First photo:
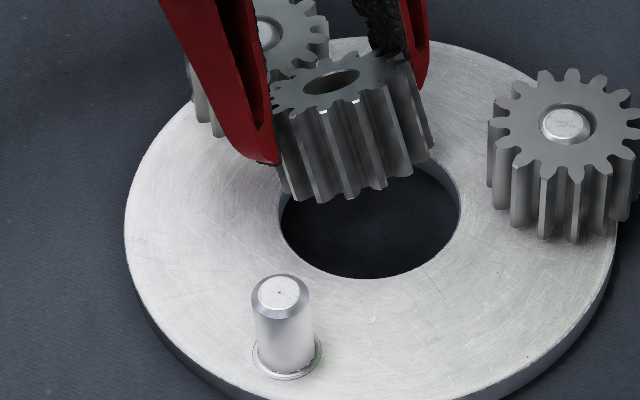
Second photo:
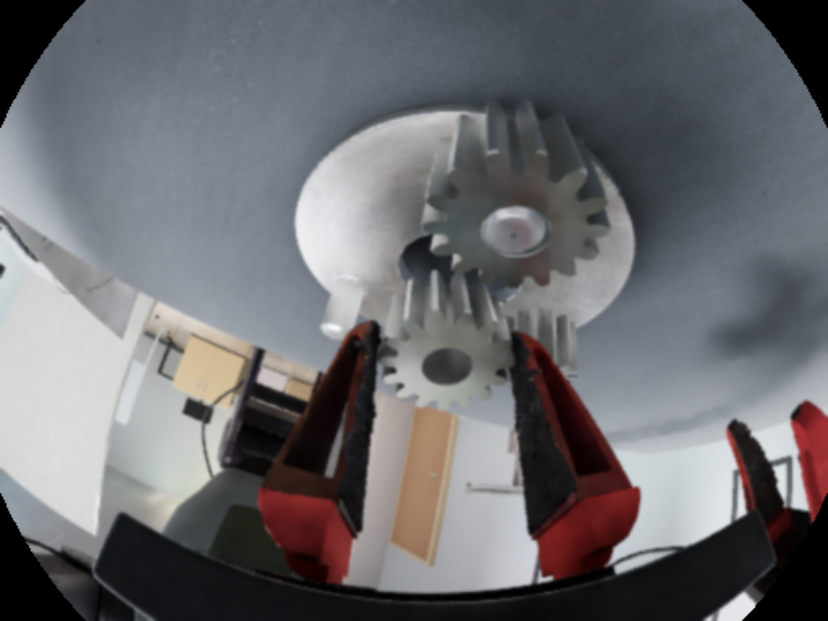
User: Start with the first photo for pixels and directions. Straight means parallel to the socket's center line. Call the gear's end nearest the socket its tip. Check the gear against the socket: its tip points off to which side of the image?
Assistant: Right

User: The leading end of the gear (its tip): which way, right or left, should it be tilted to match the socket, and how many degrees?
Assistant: Left, 13°

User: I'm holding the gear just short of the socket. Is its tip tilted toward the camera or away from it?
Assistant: Toward the camera.

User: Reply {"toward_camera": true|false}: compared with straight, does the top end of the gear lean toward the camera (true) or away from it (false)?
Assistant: {"toward_camera": false}

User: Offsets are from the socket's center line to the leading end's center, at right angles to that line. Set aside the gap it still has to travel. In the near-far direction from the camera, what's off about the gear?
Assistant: It's too near the camera.

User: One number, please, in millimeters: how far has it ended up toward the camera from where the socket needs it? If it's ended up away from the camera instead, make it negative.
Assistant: +3.2 mm

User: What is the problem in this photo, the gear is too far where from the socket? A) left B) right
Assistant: A
